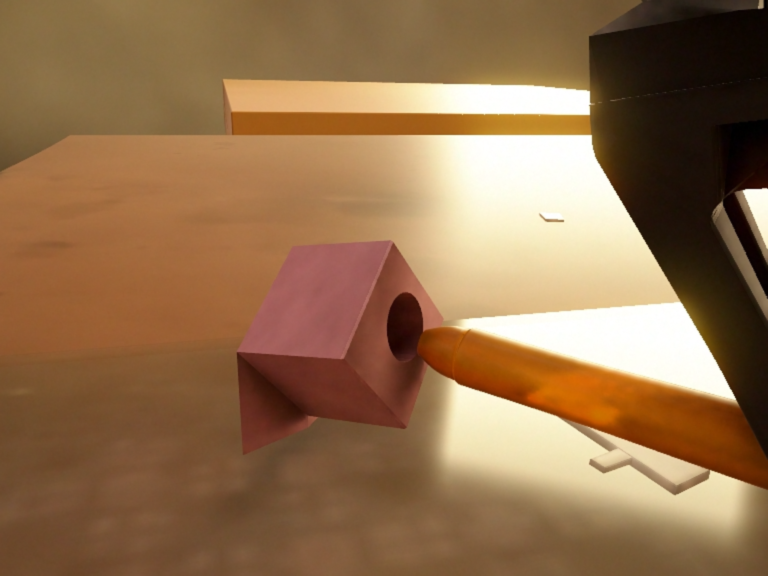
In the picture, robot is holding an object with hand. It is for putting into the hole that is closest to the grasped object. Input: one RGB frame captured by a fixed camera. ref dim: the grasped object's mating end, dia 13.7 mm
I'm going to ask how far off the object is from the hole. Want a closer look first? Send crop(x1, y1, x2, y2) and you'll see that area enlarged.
crop(260, 210, 610, 560)
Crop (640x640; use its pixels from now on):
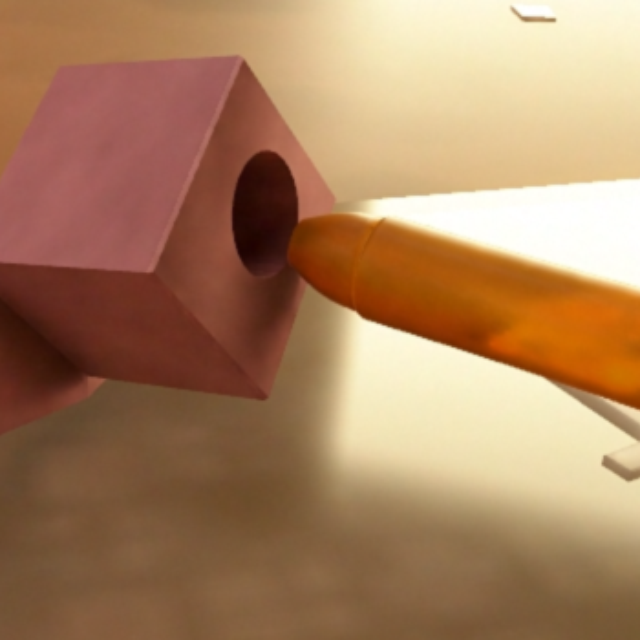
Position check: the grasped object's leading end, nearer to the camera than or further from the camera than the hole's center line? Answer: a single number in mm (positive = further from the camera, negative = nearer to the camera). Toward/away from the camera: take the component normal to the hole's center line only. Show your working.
Leading end at [298, 242], hole at [266, 214]
Gap along the axis ≈ 1.5 mm
Pushed straight in, it lands at [288, 241]
Its miss has a component of 22.8 px further from the camera
Scale that way ≈ 3.9 px/mm
Offset = 22.8 / 3.9 = 5.8 mm
So: 5.8
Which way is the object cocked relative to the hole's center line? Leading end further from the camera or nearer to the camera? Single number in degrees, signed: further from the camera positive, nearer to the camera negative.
-6
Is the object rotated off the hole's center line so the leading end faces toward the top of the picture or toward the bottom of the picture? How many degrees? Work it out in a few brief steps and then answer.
Leading end at [298, 242]
30 mm back along its center line: [519, 310]
If it were straight, that would be at [520, 252]
The difference has a component of 58.7 px toward the bottom of the picture
At about 8.46 px/mm, that's 58.7 / 8.46 = 6.9 mm
Its rear end leans asin(6.9 / 30) = 13° that way, so its leading end points toward the top of the picture
So: 13 degrees up
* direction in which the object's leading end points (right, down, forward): [-0.85, -0.23, 0.47]
